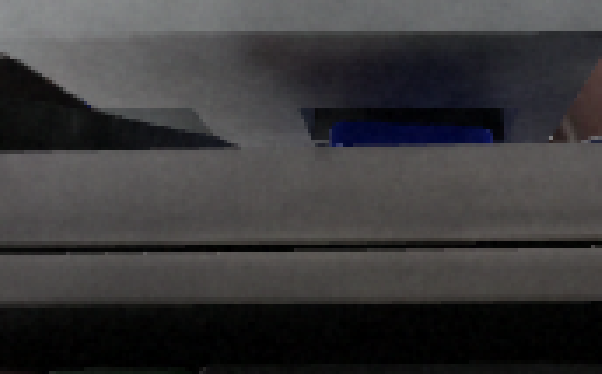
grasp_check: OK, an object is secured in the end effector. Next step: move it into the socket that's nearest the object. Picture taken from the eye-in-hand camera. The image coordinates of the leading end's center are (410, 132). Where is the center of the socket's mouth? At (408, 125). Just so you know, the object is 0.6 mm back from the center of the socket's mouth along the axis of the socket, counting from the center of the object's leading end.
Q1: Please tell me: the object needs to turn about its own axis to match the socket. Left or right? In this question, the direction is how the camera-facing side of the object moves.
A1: Left
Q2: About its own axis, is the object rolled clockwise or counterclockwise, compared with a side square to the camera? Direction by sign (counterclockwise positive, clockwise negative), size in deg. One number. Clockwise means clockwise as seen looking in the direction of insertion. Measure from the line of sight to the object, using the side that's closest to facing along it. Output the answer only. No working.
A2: -9.7
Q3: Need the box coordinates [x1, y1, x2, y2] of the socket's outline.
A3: [298, 108, 519, 141]
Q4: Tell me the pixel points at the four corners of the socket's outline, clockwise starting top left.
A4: (298, 108), (519, 108), (505, 141), (312, 141)
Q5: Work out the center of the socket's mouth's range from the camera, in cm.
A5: 11.4 cm
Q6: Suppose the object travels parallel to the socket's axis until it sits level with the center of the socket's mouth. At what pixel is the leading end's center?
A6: (410, 128)
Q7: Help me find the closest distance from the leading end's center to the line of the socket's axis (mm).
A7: 1.6 mm
